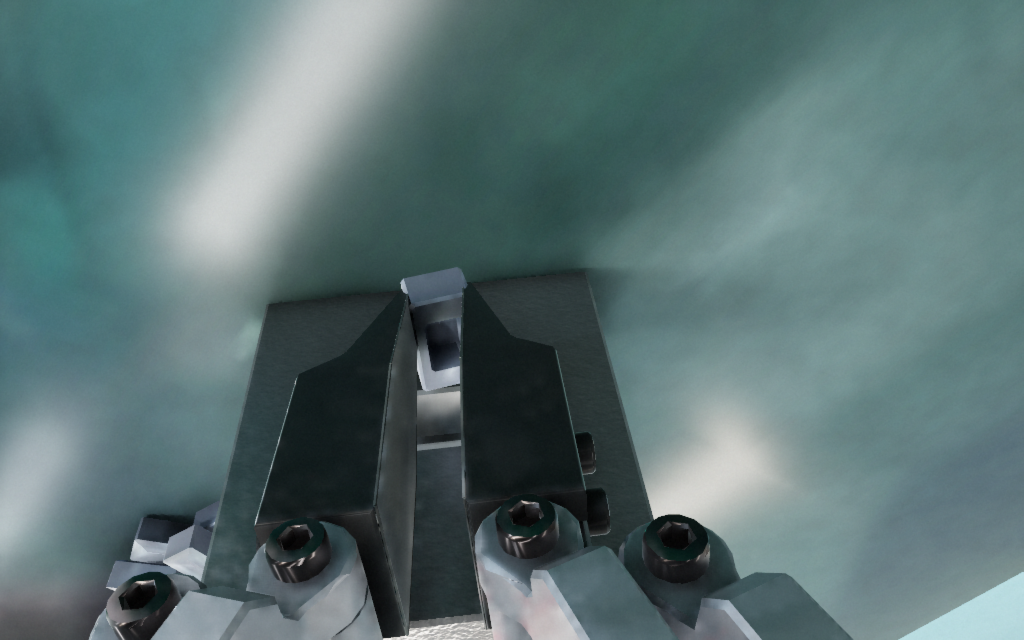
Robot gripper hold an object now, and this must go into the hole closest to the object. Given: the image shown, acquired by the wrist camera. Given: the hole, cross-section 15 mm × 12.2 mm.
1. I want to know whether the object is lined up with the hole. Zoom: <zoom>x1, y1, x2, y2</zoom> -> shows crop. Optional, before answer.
<zoom>310, 230, 590, 510</zoom>
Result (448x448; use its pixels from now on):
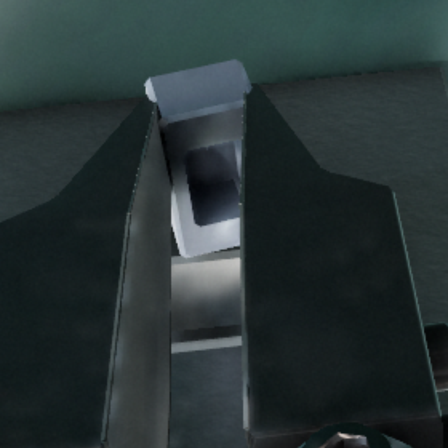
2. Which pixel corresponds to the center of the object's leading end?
(221,228)
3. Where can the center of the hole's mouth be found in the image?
(212,298)
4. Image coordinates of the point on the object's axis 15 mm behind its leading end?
(205,124)
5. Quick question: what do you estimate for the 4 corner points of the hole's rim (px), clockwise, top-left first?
(148,267), (274,254), (280,331), (146,346)
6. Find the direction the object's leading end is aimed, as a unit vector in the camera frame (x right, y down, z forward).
[0.06, 0.77, 0.63]
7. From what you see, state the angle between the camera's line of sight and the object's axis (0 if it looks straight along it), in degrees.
47.3°
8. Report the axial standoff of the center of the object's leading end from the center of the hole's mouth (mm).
9.3 mm
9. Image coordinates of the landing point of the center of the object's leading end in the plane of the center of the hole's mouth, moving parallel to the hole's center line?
(230,285)
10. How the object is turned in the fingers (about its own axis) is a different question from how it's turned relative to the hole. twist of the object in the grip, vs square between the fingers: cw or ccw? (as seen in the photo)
ccw
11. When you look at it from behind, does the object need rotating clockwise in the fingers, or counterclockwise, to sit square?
clockwise
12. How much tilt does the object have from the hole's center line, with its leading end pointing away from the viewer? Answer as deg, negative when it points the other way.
-1.1
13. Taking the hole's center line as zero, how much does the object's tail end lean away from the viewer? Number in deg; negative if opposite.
+1.1
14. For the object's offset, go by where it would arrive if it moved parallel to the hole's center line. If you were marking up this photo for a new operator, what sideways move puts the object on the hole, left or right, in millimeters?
Left, 2.3 mm
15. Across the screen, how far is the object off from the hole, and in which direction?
2.3 mm to the right
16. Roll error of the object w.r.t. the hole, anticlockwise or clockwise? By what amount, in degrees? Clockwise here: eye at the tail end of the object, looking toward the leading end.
Anticlockwise, 11.1°
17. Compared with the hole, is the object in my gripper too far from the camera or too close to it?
It's too far from the camera.
